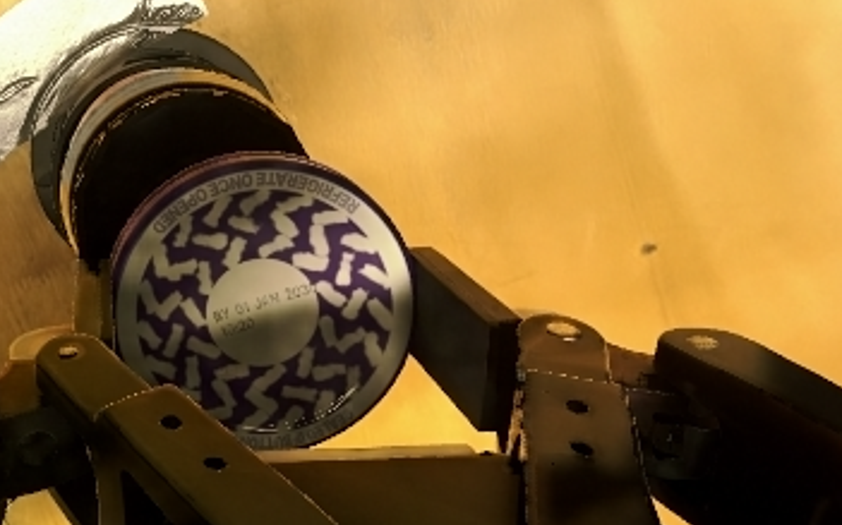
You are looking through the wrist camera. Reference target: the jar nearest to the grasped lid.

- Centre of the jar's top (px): (199, 218)
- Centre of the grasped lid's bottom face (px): (254, 300)
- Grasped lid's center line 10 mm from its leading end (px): (264, 315)
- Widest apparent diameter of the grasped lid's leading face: 304 px
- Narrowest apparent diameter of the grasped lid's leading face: 286 px
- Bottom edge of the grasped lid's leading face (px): (248, 439)
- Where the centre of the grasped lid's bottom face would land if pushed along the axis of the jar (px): (242, 282)
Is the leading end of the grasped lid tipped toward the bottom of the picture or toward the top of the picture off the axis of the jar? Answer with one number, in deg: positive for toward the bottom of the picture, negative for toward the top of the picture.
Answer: -1
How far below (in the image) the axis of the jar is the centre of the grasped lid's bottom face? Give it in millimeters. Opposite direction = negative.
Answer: 15.7
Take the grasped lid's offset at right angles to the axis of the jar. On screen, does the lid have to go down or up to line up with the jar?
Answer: Up
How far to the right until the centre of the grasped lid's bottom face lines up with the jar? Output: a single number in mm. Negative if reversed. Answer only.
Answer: -10.9
